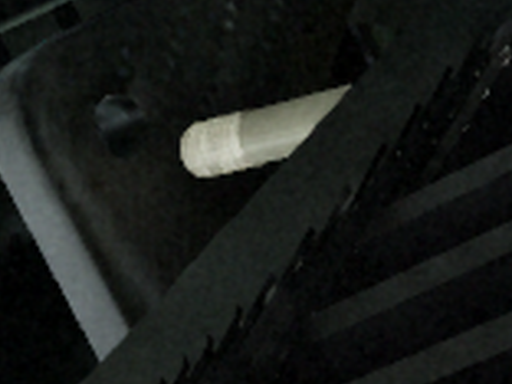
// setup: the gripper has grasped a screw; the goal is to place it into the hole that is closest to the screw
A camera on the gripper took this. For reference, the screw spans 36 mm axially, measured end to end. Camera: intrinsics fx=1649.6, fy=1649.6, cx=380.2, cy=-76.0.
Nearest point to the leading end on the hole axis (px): (149, 112)
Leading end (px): (199, 150)
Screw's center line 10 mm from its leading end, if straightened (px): (307, 98)

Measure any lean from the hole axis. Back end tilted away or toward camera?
toward

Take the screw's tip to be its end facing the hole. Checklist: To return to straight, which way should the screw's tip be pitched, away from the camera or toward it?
The tip should be pitched 13.1° toward the camera.
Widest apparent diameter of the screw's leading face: 55 px
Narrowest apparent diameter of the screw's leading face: 46 px
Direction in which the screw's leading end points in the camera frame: [-0.61, 0.23, 0.75]
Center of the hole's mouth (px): (121, 126)

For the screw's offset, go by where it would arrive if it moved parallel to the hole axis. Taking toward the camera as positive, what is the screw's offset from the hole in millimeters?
-2.5 mm

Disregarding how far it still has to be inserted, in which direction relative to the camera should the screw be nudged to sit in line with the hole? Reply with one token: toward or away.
toward

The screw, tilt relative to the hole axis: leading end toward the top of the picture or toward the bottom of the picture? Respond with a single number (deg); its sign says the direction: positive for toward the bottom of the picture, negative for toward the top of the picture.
-6.4
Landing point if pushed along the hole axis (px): (172, 164)
